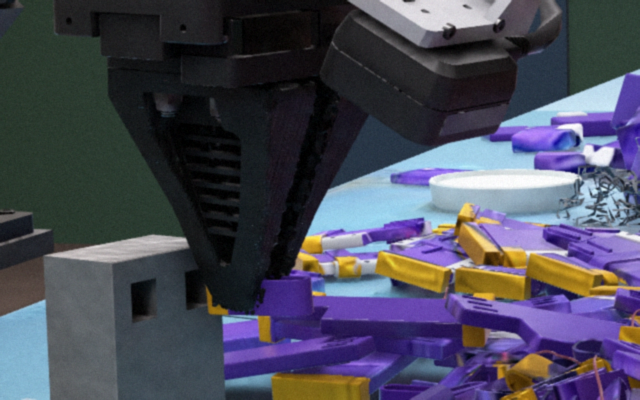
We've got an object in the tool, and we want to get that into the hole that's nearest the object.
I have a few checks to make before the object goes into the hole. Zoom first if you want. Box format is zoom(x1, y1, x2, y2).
zoom(150, 210, 320, 380)
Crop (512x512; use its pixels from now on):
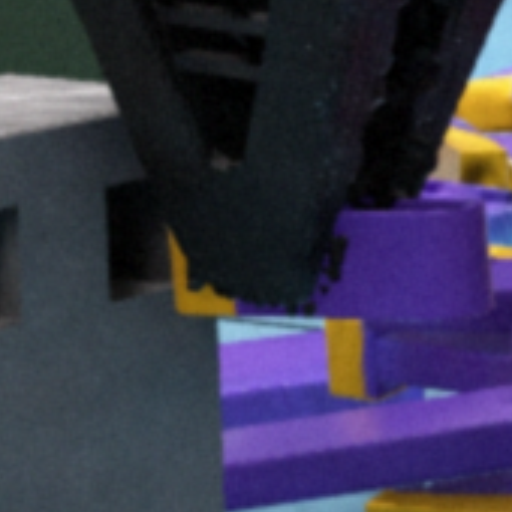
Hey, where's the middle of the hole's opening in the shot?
(143, 236)
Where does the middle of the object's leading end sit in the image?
(183, 254)
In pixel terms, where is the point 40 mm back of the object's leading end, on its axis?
(477, 261)
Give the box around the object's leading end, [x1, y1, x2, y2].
[155, 196, 210, 311]
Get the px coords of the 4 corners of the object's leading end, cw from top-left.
(155, 207), (199, 196), (210, 300), (166, 311)
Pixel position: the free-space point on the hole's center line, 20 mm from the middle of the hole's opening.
(287, 253)
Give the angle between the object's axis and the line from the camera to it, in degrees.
47°
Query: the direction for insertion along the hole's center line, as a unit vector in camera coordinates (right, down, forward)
[-0.78, -0.06, 0.63]
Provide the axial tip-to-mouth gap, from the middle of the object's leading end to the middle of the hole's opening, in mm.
3.4 mm
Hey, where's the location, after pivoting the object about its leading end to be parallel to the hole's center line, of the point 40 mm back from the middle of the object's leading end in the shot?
(479, 289)
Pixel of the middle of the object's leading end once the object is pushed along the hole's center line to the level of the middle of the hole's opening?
(159, 251)
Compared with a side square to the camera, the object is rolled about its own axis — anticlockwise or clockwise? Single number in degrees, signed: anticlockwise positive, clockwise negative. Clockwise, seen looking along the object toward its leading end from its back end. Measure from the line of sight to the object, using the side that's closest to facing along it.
11
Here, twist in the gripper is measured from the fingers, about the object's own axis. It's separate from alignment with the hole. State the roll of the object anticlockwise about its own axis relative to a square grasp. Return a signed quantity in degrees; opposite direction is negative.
0
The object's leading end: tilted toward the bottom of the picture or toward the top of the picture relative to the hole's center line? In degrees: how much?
Down, 4°
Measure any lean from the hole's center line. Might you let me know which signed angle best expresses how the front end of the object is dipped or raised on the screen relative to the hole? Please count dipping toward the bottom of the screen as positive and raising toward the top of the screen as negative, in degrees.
+4°
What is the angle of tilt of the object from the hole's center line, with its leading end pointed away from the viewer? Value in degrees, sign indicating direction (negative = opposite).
1
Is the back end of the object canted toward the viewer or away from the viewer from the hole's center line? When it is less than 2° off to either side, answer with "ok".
ok
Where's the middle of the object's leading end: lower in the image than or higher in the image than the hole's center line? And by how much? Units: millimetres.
Lower, 1.3 mm
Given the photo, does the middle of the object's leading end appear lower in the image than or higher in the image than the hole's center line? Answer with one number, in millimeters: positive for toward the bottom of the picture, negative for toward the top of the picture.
1.3
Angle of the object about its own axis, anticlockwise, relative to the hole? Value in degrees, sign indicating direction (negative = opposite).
1
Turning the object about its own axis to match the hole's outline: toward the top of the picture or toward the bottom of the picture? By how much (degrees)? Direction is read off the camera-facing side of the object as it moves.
Up, 1°
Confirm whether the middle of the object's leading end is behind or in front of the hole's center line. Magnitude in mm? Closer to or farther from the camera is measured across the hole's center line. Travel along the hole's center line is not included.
Behind, 2.7 mm
